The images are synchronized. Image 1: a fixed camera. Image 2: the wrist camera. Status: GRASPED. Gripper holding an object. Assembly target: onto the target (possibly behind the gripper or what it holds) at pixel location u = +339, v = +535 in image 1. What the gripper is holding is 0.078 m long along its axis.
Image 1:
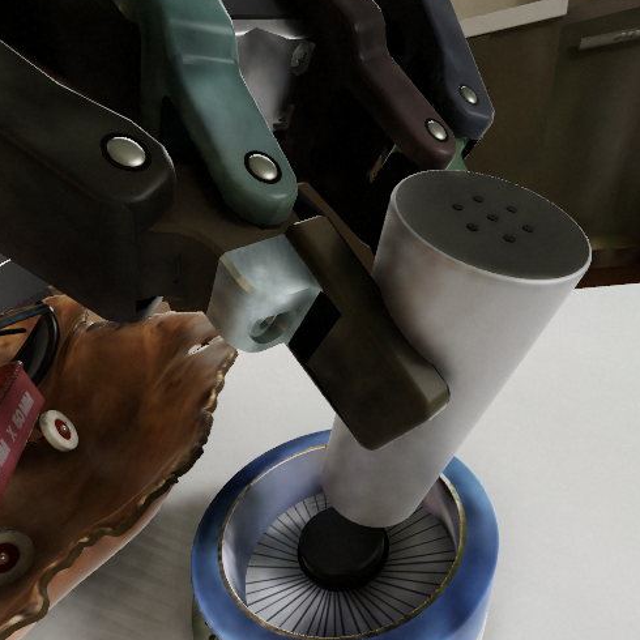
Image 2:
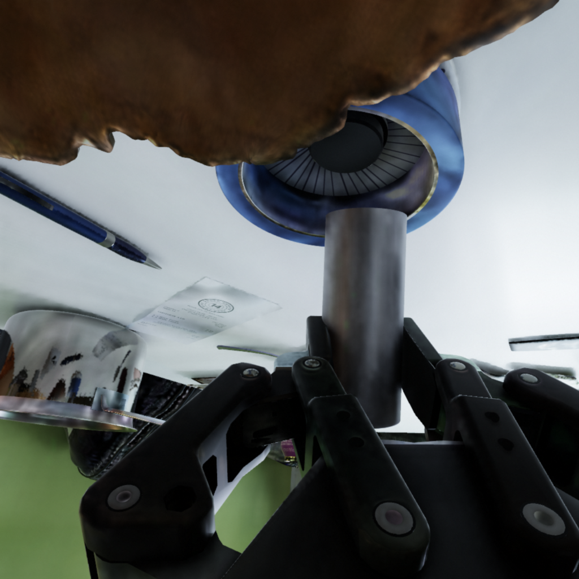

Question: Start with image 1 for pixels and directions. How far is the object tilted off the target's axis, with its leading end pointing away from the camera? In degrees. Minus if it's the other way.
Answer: 16

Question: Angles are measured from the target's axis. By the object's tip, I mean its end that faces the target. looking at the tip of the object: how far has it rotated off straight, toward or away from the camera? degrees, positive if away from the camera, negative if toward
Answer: +16°

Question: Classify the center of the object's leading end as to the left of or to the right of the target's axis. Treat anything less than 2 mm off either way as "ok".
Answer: Right

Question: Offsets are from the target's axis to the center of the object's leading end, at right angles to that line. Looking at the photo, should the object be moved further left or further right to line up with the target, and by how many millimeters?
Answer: Further left, 13.6 mm

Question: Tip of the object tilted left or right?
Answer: Left
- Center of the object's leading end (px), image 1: (371, 479)
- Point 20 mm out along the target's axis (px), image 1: (330, 497)
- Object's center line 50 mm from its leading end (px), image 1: (428, 357)
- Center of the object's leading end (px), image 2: (365, 217)
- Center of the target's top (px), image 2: (345, 149)
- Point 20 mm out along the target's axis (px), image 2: (344, 189)
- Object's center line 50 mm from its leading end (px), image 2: (361, 344)
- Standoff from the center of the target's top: 25.0 mm
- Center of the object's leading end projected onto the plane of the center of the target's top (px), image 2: (365, 167)
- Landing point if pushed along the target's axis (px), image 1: (378, 529)

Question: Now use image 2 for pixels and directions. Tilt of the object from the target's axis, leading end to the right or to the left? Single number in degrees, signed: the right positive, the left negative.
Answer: 1
